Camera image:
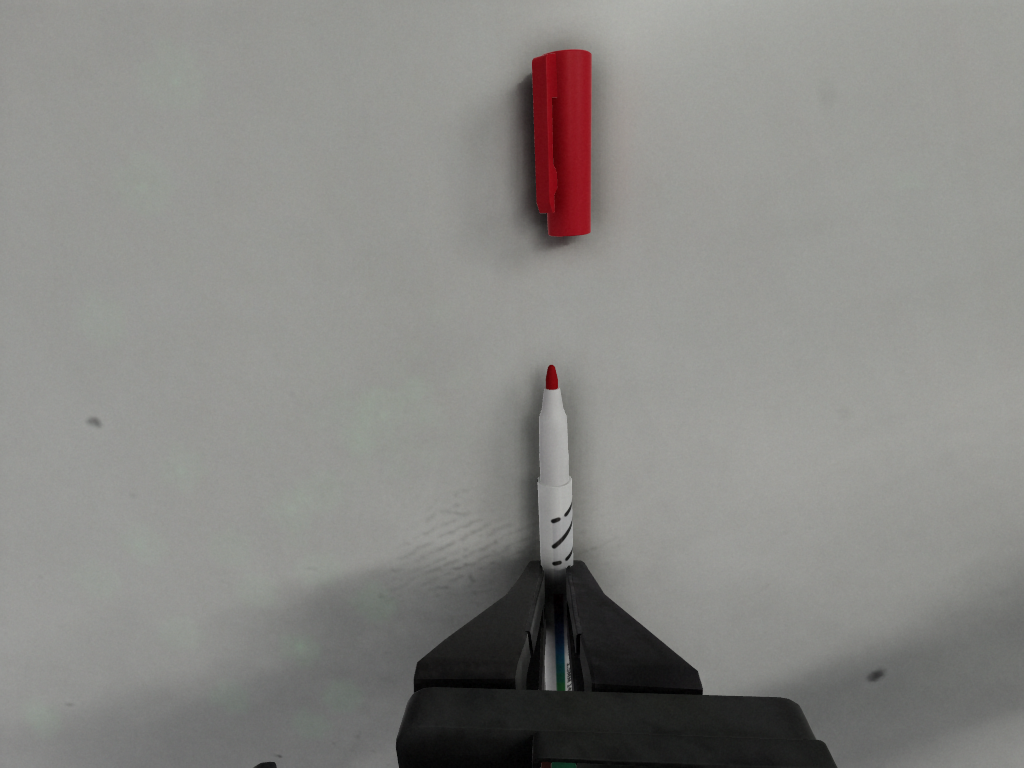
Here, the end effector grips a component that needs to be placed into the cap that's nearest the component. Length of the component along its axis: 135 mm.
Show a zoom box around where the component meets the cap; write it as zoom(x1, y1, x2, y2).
zoom(370, 150, 730, 510)
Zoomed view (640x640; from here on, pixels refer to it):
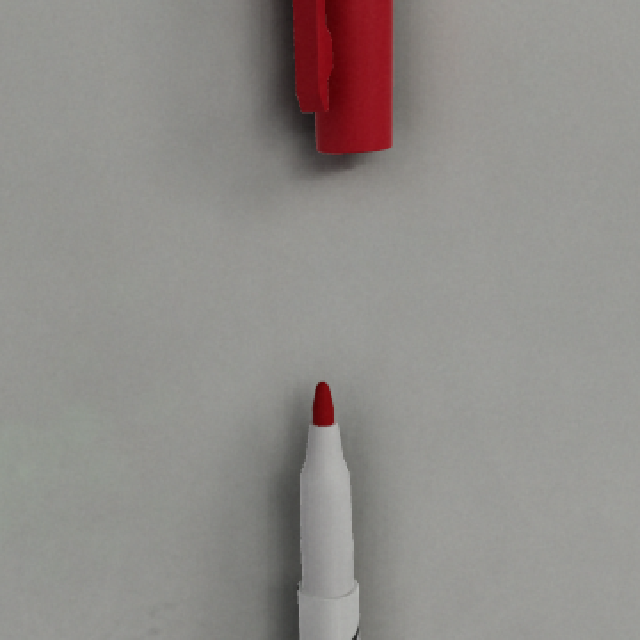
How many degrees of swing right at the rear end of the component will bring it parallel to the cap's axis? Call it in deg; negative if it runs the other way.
+0.7
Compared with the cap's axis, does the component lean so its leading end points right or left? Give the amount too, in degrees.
Right, 0.7°
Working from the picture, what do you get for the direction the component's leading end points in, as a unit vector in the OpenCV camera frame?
[-0.05, -0.95, -0.32]
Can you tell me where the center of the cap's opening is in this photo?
(354, 149)
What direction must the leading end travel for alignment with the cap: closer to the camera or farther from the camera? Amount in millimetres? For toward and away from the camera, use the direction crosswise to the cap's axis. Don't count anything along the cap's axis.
Hard to tell from this view: somewhere between 1.0 mm closer and 9.0 mm farther. A closer look or another angle would help.
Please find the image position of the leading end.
(322, 381)
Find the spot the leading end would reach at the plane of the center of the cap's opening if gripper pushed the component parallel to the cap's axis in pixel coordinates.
(312, 153)
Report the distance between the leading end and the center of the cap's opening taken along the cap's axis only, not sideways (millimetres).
34.2 mm
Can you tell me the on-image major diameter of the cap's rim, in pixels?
66 px
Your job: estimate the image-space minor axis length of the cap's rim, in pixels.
7 px
